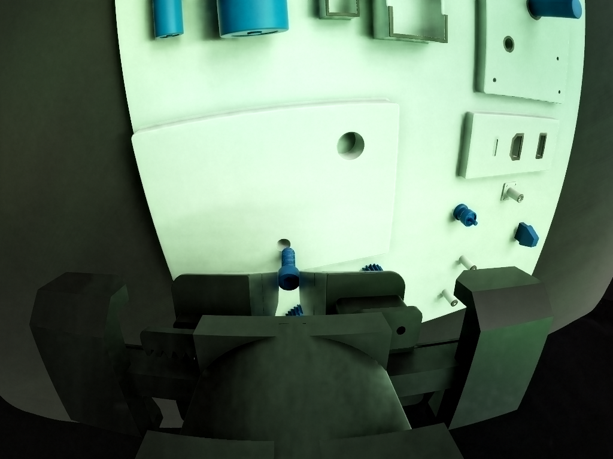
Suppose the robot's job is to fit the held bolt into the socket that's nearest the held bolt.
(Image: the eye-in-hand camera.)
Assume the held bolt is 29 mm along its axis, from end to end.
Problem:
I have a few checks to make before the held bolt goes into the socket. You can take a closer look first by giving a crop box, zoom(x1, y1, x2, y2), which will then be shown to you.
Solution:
zoom(240, 220, 340, 320)
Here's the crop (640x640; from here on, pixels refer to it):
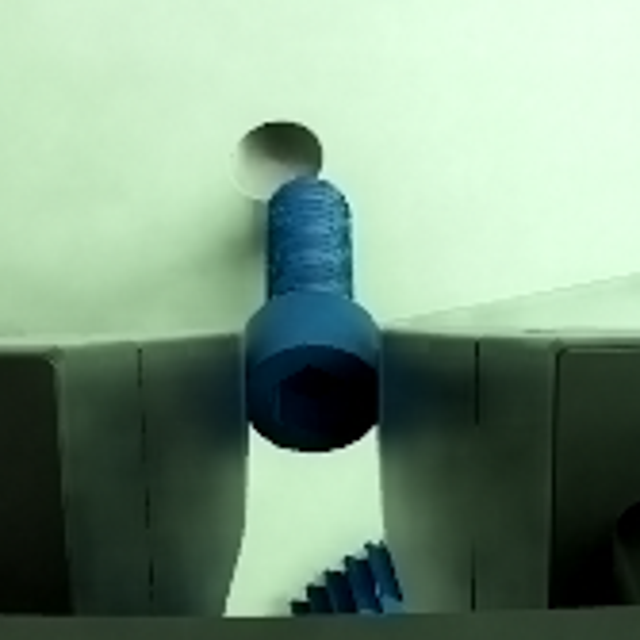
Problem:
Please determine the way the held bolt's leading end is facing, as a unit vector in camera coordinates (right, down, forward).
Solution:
[-0.06, -0.51, 0.86]
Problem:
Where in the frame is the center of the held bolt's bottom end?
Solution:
(308, 211)
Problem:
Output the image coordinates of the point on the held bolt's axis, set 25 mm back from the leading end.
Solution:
(313, 374)
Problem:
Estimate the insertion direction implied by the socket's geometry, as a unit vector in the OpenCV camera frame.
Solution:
[-0.23, -0.49, 0.84]
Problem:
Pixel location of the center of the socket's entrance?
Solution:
(277, 161)
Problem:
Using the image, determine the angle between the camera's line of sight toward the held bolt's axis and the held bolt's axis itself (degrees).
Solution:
35 deg
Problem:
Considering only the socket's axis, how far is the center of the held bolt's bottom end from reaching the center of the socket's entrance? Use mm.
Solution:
3 mm
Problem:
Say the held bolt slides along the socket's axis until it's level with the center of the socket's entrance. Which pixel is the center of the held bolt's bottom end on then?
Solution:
(304, 197)
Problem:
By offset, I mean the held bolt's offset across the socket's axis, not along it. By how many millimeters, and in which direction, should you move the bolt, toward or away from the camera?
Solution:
5 mm toward the camera
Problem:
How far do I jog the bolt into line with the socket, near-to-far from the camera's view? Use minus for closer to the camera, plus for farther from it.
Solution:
-5 mm
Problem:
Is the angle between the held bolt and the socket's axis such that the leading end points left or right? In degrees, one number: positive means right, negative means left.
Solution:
10
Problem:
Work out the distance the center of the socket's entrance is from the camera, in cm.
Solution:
19.5 cm
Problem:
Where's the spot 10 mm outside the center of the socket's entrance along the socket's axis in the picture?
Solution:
(295, 218)
